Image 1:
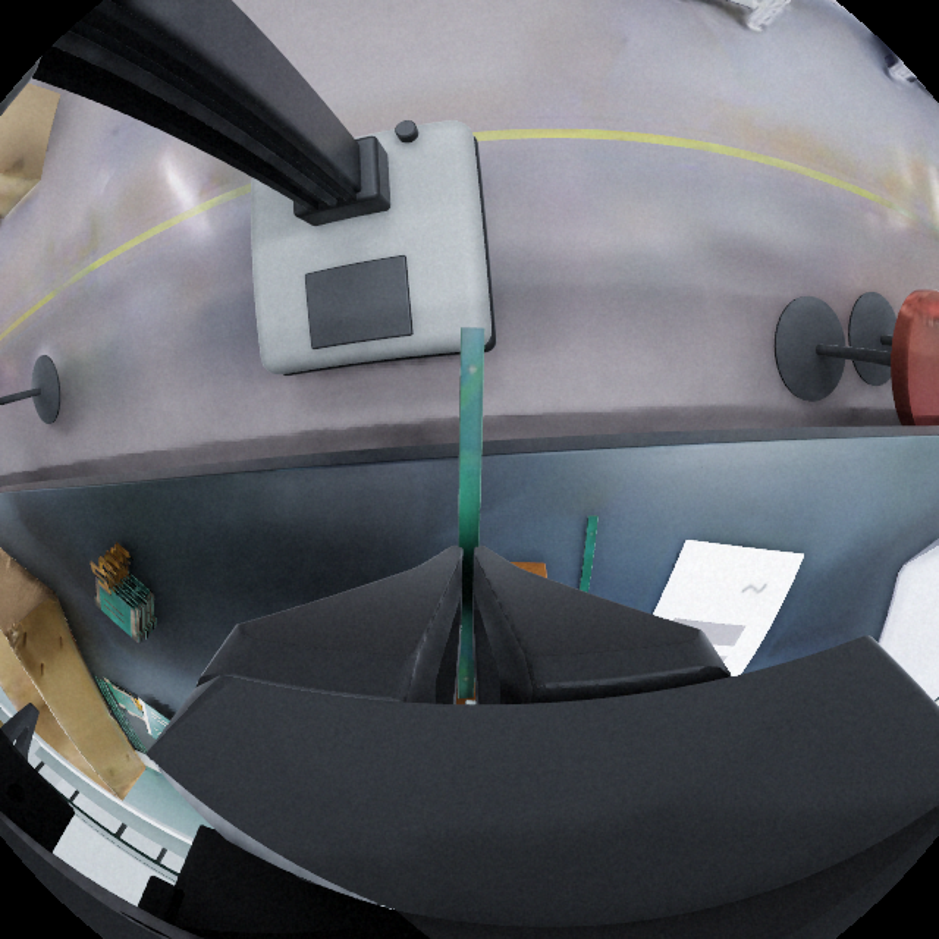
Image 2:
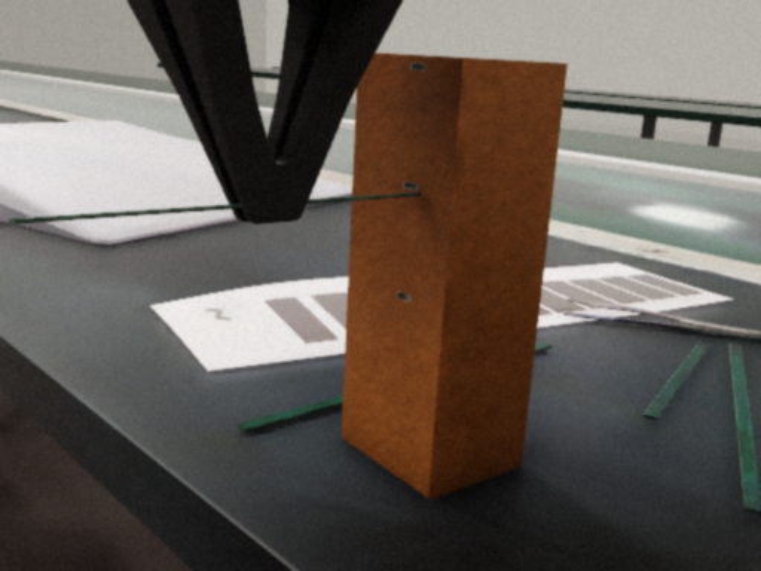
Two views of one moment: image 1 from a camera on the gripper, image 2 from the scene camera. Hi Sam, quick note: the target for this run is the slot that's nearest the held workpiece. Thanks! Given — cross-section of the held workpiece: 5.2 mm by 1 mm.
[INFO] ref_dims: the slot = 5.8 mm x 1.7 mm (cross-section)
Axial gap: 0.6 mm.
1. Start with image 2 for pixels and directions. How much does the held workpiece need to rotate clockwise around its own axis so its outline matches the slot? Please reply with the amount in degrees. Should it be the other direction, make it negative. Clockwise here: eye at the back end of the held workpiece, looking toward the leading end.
11
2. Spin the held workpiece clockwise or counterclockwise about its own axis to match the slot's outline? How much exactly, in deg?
Clockwise, 11°
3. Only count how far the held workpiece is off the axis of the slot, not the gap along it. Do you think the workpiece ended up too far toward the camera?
Yes
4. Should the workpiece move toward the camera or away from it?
away
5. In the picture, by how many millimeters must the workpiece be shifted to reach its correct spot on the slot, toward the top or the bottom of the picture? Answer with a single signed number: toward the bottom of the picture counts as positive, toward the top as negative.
-2.4 mm
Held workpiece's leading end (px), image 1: [465, 697]
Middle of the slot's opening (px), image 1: [475, 702]
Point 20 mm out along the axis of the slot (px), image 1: [476, 660]
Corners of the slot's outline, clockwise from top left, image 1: [466, 700], [484, 701], [484, 705], [466, 704]
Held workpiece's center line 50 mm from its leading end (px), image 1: [468, 569]
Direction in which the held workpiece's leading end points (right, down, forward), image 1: [-0.02, 0.95, 0.31]
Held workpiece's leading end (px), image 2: [415, 194]
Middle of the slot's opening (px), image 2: [410, 186]
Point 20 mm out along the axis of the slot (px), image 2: [354, 190]
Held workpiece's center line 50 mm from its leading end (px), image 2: [261, 204]
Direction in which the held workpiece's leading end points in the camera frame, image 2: [0.80, -0.12, 0.59]
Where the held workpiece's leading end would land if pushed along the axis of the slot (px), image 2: [416, 194]
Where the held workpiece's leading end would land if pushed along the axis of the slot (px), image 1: [465, 698]
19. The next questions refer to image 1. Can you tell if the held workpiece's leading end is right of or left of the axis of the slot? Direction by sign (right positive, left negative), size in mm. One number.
-3.1
